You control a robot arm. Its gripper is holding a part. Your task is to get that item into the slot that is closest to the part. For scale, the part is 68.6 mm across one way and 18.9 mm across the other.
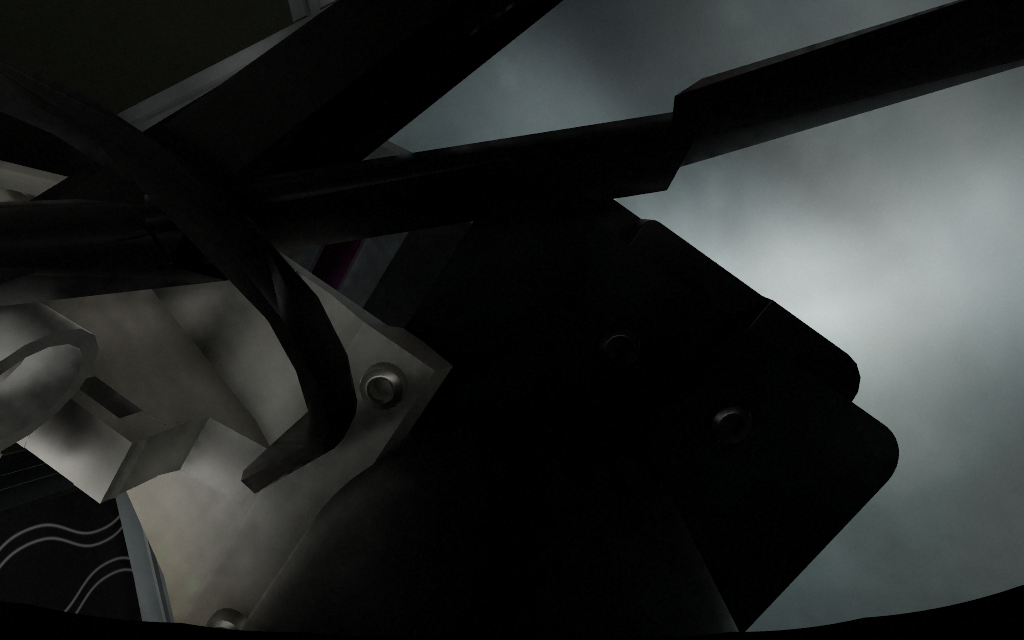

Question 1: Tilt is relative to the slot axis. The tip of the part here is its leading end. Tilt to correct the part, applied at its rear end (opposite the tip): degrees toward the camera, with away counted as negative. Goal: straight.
4°
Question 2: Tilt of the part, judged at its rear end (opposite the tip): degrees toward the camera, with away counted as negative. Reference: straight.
-4°
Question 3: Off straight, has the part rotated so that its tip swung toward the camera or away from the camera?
Toward the camera
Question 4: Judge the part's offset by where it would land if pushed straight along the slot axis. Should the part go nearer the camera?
No
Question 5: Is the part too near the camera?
Yes
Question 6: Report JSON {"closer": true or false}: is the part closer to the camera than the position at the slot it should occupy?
{"closer": true}
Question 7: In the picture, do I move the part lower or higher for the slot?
Move it lower in the picture.
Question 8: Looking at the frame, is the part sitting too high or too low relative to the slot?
Too high
